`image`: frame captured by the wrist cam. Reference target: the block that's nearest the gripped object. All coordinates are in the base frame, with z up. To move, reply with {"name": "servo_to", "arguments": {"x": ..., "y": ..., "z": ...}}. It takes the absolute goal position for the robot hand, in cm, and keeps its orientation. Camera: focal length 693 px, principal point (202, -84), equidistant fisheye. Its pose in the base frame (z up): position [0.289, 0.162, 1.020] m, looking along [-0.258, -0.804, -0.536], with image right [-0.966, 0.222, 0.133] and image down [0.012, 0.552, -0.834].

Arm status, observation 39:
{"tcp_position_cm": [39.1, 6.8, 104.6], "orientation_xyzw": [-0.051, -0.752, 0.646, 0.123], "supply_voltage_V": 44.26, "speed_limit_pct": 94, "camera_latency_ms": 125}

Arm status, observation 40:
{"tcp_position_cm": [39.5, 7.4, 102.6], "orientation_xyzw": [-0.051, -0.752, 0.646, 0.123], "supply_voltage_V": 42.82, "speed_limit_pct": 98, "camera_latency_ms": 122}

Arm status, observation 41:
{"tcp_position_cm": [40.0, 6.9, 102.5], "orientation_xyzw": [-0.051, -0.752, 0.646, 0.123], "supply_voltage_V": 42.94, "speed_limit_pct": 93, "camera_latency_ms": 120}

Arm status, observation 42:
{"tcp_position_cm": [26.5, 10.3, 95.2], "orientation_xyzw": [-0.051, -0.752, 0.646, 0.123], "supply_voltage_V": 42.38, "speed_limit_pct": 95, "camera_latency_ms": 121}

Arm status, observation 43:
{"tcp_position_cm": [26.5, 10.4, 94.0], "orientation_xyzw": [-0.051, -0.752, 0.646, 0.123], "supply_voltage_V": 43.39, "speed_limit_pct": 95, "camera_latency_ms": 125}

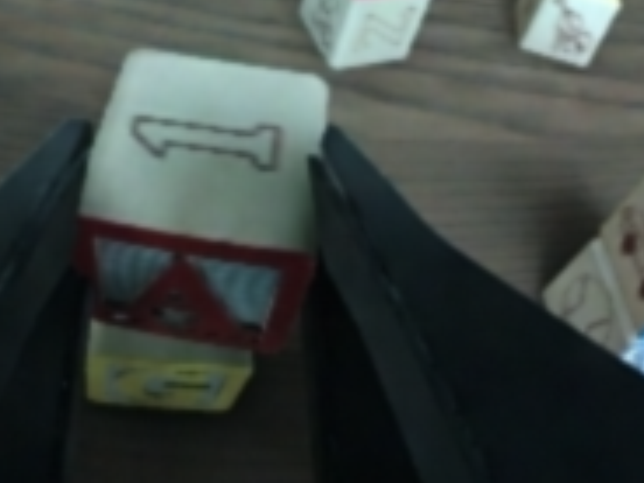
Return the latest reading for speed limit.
95%
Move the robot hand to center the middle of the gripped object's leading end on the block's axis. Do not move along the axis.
{"name": "servo_to", "arguments": {"x": 26.5, "y": 9.8, "z": 94.0}}
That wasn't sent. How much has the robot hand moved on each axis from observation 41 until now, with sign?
[-13.5, 3.5, -8.5]
